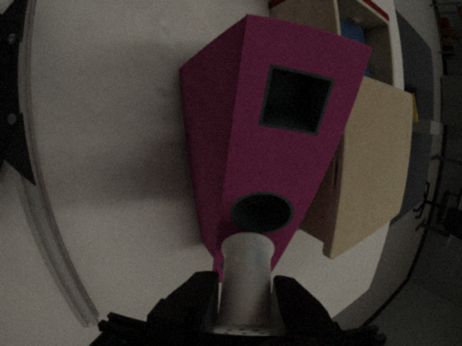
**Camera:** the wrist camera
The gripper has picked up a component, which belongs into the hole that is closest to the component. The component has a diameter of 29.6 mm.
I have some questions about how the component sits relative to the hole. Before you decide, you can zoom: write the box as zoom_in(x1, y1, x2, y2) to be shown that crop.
zoom_in(150, 146, 350, 346)
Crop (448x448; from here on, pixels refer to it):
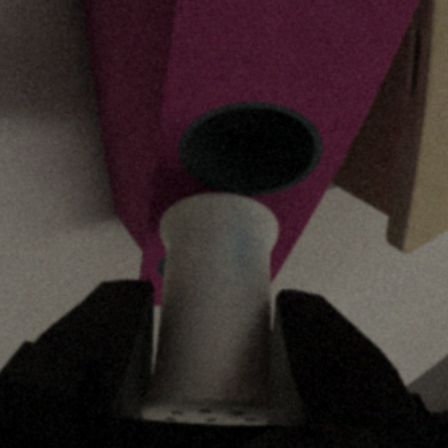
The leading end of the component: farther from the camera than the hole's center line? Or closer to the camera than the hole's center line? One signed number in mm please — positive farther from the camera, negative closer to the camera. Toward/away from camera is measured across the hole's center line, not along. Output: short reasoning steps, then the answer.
Leading end at (219, 227), hole at (250, 153)
Gap along the axis ≈ 9.3 mm
Pushed straight in, it lands at (220, 198)
Its miss has a component of 44.6 px farther from the camera
Scale that way ≈ 2.44 px/mm
Offset = 44.6 / 2.44 = 18.3 mm
Answer: 18.3
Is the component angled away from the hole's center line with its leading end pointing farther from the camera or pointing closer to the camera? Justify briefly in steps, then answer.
Leading end at (219, 227)
30 mm back along its center line: (214, 337)
If it were straight, that would be at (213, 339)
The difference has a component of 2.6 px closer to the camera
At about 1.46 px/mm, that's 2.6 / 1.46 = 1.8 mm
Its rear end leans asin(1.8 / 30) = 3° that way, so its leading end points farther from the camera
Answer: farther
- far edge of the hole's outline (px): (248, 191)
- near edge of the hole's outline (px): (252, 107)
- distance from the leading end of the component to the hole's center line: 19.7 mm
